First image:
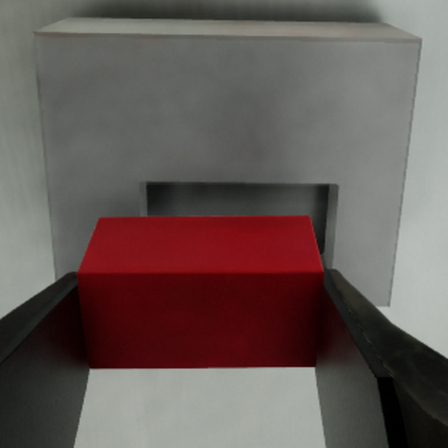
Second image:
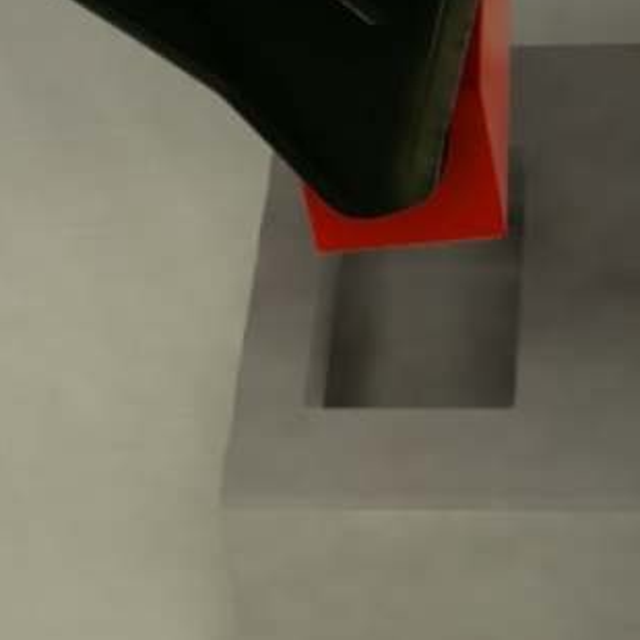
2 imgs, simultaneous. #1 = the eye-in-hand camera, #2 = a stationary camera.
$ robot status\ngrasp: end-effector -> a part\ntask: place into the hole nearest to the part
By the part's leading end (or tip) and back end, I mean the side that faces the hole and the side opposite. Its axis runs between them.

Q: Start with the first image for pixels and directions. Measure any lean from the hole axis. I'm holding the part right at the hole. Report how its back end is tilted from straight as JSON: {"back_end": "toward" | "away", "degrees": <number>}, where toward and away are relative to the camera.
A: {"back_end": "away", "degrees": 5}
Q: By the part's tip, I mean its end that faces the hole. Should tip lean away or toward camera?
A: away
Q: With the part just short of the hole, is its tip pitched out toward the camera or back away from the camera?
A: Out toward the camera
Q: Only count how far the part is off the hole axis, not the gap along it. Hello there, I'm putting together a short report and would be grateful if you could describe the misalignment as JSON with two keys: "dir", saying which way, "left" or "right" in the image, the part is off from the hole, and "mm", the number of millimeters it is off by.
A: {"dir": "left", "mm": 8.3}
